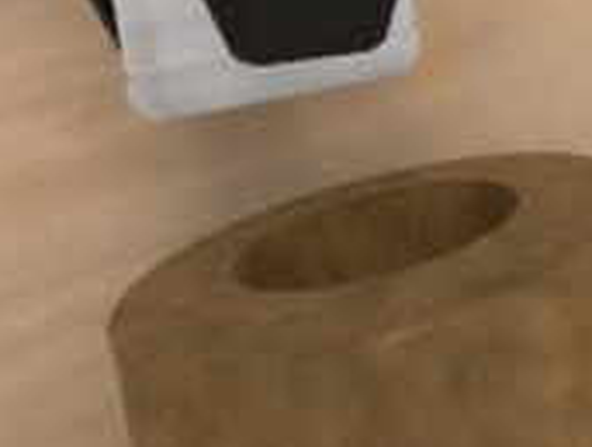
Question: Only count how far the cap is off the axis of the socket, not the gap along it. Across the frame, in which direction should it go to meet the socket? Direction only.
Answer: right
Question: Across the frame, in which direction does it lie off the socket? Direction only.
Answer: left
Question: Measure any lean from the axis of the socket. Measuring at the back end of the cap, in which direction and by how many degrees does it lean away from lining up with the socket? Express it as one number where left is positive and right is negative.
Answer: -3°
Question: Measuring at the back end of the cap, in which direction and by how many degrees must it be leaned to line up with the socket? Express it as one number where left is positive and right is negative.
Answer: +3°
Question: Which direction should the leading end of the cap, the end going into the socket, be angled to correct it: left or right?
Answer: right
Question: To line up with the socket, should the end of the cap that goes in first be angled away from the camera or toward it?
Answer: away
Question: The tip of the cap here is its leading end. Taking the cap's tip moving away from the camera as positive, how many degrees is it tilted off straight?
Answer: -2°
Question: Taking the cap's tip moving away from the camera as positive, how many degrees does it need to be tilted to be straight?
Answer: 2°
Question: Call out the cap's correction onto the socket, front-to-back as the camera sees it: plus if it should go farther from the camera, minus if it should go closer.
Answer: +4.3 mm
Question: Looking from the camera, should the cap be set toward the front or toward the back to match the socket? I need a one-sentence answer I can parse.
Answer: It should be set toward the back.
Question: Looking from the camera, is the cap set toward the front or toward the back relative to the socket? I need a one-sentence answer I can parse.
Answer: It is set toward the front.
